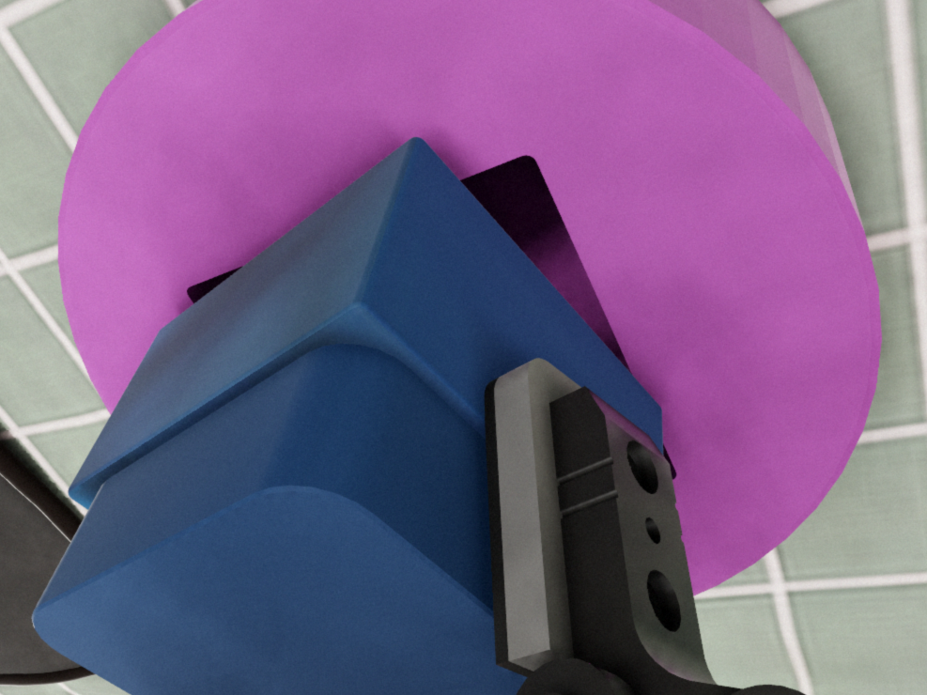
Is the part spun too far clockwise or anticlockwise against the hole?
anticlockwise
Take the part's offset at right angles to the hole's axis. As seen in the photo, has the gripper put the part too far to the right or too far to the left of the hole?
It has put it too far to the left.
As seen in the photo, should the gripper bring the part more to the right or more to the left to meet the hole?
It should bring it more to the right.
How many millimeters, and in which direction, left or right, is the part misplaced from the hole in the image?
6 mm, left
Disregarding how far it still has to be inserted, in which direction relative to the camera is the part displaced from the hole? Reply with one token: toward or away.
toward
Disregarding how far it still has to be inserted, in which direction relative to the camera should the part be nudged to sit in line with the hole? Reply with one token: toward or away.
away
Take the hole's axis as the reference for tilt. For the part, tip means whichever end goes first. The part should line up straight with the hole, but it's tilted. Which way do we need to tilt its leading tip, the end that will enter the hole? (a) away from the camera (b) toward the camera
a
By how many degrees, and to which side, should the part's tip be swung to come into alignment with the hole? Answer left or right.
4 degrees, right
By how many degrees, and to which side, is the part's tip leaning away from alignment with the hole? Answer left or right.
4 degrees, left
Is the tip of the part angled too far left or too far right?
Too far left
